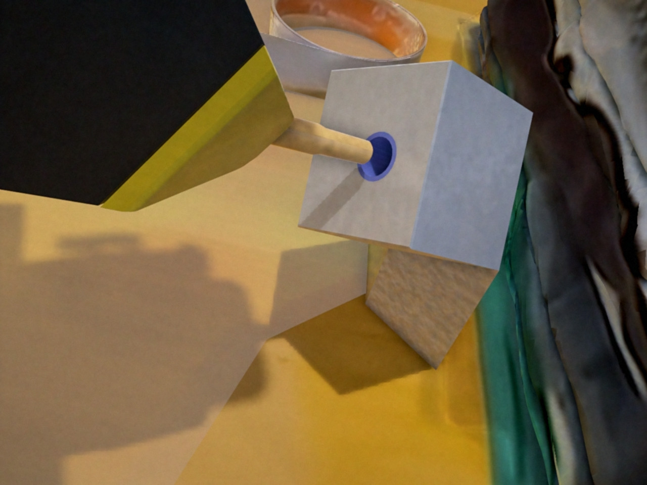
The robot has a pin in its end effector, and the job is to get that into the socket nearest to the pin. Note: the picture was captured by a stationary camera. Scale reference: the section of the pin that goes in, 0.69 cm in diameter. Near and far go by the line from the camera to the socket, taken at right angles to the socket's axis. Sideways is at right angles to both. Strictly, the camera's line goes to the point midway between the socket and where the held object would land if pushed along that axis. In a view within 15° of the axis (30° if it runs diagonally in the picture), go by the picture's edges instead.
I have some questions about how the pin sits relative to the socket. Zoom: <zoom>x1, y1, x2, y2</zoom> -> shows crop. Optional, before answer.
<zoom>290, 30, 480, 220</zoom>
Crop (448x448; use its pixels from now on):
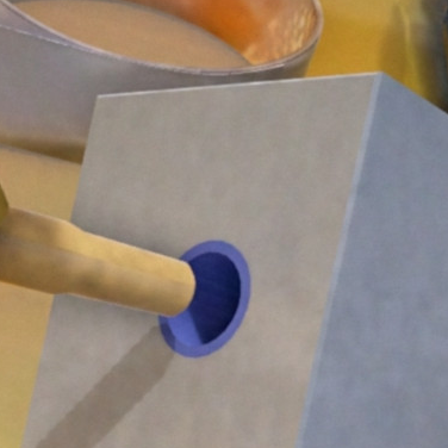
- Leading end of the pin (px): [181, 290]
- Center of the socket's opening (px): [203, 298]
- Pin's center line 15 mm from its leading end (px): [52, 256]
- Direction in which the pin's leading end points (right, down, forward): [0.84, 0.14, 0.52]
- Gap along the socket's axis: 3.4 mm
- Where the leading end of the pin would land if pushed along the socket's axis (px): [203, 299]
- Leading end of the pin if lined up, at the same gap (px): [181, 290]
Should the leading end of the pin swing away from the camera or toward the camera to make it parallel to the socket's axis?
Away
